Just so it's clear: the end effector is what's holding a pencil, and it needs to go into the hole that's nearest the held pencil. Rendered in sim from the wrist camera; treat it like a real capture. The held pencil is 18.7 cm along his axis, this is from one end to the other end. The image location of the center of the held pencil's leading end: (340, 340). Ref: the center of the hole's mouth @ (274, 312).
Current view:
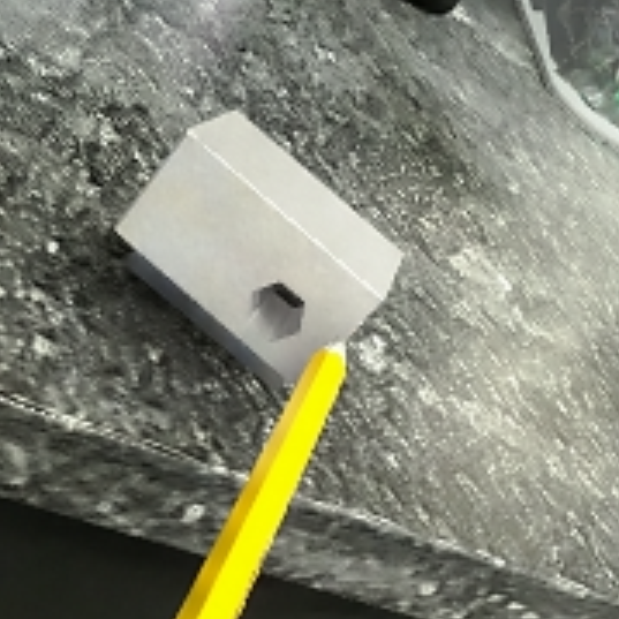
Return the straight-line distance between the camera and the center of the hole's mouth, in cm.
19.3 cm
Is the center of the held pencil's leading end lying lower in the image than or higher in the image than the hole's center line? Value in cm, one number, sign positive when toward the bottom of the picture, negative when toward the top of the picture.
0.40
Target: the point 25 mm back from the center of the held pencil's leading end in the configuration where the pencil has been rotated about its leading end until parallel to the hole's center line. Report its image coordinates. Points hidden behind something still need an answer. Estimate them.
(316, 387)
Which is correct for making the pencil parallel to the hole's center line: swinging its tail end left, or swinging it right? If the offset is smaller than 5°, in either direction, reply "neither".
neither
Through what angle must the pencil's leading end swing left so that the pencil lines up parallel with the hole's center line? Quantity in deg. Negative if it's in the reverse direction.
3
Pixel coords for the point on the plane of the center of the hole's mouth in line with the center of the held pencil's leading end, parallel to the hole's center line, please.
(342, 336)
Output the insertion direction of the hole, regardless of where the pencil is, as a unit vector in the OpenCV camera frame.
[0.27, -0.28, 0.92]
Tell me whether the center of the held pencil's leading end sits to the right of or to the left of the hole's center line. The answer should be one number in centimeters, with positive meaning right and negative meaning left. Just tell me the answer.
1.46
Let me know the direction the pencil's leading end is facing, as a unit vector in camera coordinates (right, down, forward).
[0.32, -0.41, 0.85]
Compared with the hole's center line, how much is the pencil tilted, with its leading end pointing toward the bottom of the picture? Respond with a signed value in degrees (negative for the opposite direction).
-9
